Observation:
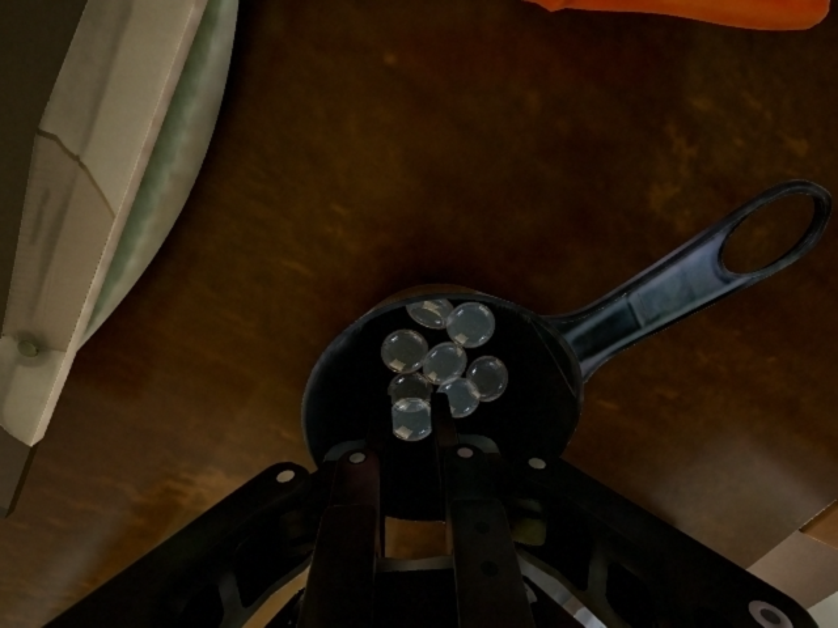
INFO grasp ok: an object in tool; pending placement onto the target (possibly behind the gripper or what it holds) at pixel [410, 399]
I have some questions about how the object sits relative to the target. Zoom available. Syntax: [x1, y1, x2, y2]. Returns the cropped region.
[340, 340, 480, 480]
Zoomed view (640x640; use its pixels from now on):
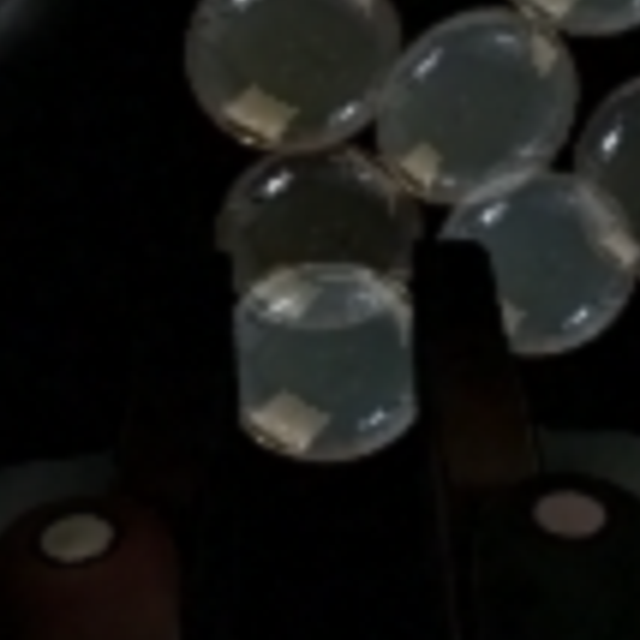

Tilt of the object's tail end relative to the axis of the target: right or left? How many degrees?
left, 1°

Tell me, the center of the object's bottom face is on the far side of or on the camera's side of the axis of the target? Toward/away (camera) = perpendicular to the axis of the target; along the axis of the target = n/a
far side

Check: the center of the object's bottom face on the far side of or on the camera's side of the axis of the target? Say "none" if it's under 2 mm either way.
far side

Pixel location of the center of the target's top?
(322, 272)

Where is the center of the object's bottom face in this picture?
(326, 337)

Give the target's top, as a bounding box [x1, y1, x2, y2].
[258, 218, 385, 325]

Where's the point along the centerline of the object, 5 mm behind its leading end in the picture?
(327, 373)

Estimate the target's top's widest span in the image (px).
127 px

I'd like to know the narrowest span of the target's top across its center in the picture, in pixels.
106 px

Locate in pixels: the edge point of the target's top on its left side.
(257, 275)

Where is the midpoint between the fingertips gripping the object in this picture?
(327, 351)

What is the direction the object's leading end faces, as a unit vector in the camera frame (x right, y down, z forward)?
[-0.03, -0.36, 0.93]

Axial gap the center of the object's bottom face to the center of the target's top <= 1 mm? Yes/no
no

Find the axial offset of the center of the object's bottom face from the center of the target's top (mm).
3.0 mm

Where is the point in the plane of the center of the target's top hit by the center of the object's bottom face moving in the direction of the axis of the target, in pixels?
(325, 316)

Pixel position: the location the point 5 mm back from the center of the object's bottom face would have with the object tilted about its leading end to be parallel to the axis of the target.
(328, 373)
